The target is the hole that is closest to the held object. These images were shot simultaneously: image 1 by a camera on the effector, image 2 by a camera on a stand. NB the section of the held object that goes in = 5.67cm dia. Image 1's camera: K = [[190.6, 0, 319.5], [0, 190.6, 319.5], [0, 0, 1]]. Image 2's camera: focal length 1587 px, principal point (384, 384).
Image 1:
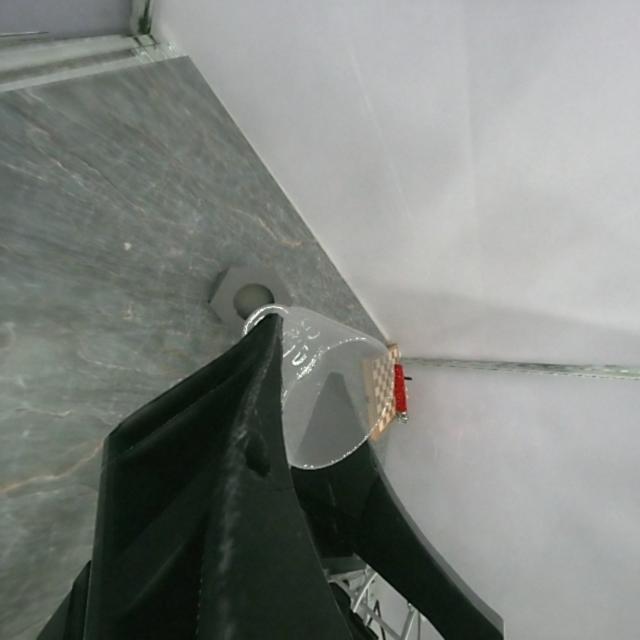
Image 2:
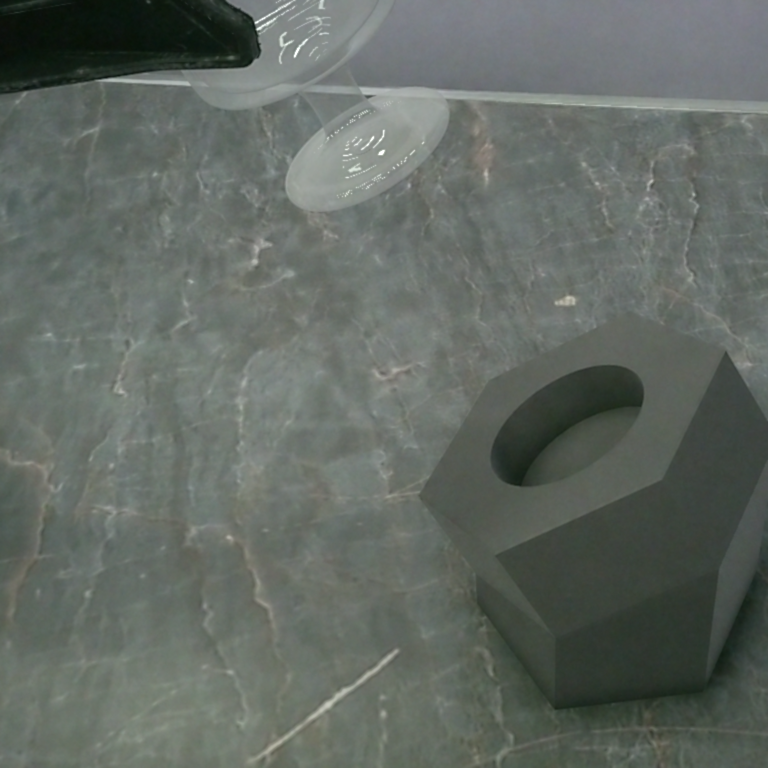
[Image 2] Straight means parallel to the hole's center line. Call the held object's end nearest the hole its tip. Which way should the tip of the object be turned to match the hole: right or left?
Right
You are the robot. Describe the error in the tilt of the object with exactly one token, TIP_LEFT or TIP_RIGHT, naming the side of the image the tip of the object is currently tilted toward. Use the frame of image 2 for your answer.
TIP_LEFT
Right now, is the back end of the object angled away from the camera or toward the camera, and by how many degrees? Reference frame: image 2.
Toward the camera, 5.6 degrees
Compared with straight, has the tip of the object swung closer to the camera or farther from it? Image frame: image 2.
farther
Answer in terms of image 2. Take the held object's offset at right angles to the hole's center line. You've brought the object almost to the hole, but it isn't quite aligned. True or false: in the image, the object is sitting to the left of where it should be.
True
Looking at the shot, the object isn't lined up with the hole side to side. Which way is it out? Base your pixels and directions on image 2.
Left
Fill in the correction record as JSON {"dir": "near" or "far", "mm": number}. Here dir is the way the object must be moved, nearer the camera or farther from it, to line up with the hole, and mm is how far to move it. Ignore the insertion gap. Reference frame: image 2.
{"dir": "far", "mm": 5.1}
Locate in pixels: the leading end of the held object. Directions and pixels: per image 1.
(273, 332)
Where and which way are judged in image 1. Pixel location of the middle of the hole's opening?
(254, 303)
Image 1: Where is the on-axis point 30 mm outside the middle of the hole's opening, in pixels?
(257, 307)
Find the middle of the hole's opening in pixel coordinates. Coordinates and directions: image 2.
(565, 424)
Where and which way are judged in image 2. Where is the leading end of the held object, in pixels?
(370, 154)
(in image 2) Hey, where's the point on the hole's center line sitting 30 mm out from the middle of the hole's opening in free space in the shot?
(523, 360)
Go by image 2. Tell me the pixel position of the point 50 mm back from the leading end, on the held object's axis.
(288, 20)
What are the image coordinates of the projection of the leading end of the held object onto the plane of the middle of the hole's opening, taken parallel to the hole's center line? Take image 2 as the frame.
(560, 436)
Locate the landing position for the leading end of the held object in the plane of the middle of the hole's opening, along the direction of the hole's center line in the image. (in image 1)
(257, 306)
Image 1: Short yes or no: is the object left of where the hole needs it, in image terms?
No
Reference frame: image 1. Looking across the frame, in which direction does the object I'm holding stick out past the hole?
To the right.
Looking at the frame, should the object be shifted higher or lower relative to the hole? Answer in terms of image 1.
Higher
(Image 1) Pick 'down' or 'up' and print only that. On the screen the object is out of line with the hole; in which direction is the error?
down
